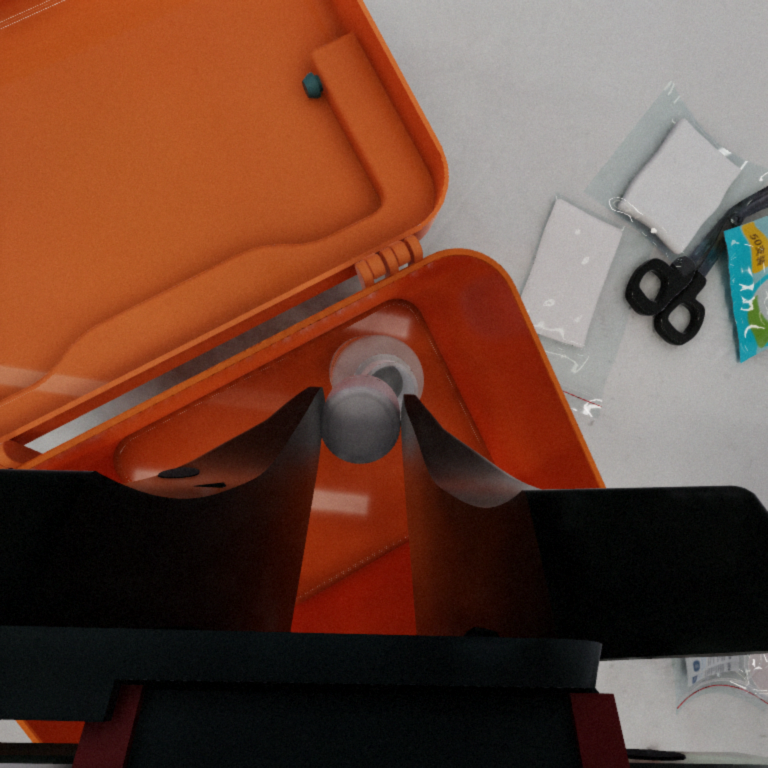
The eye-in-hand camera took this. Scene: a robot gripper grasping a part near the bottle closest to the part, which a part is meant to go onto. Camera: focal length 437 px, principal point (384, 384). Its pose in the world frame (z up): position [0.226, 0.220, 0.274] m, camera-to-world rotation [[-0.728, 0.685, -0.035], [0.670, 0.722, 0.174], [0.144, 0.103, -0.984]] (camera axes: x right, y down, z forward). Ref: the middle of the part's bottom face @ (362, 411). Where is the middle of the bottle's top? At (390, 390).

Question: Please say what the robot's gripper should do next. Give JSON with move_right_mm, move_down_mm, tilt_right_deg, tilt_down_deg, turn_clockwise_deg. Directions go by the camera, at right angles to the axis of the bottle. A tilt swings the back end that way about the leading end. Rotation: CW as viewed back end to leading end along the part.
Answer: {"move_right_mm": 12.5, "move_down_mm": -6.5, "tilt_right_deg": 8, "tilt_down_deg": -5, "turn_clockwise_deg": 0}
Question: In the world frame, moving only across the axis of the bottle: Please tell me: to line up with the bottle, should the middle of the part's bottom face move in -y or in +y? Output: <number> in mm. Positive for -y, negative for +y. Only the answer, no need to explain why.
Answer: -4
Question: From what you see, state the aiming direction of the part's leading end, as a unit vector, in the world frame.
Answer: [-0.16, 0.03, -0.99]
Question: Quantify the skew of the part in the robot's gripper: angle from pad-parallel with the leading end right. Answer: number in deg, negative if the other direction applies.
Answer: +0.1
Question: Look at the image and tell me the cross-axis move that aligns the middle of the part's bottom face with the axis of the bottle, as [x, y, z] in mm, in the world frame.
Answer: [-13.6, 3.7, 0.0]
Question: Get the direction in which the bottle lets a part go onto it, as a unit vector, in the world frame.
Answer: [0.00, 0.00, -1.00]
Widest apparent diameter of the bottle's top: 57 px
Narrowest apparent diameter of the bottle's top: 55 px
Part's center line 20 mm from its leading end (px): (359, 426)
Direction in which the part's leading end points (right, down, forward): [-0.01, -0.19, 0.98]
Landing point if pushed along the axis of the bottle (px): (359, 406)
